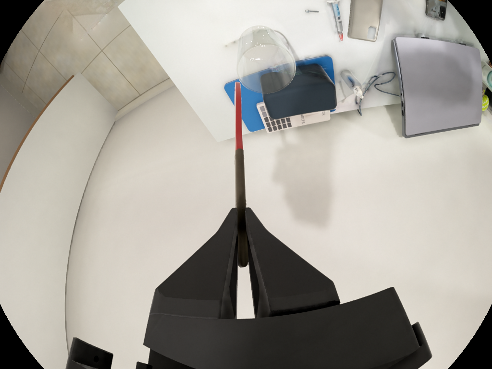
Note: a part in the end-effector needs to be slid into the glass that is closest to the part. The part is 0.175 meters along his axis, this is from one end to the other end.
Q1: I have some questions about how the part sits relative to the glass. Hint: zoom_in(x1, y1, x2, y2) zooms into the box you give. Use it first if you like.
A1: zoom_in(150, 0, 350, 200)
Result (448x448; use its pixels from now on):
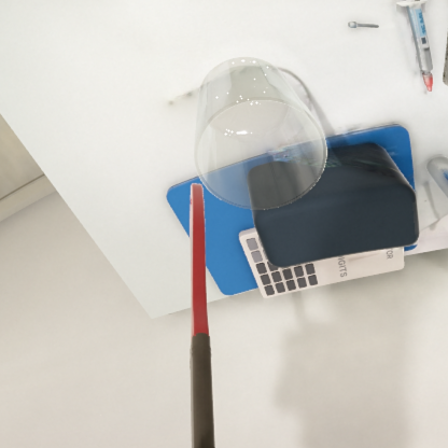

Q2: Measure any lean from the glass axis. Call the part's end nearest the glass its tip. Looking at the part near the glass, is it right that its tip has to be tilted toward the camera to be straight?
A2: No

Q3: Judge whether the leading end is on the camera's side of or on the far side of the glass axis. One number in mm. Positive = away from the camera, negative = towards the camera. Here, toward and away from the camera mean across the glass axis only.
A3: -21.1

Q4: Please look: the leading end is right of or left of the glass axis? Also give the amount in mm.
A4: Left, 36.7 mm

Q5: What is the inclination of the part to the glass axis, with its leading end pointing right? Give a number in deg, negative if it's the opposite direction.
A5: -1

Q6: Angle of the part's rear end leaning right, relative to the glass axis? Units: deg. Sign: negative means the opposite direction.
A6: +1
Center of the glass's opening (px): (261, 157)
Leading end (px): (196, 185)
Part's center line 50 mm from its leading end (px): (197, 251)
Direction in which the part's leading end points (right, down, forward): [-0.04, -0.89, 0.45]
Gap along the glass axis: 64.7 mm
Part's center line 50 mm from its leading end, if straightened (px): (195, 248)
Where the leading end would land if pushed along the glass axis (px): (197, 134)
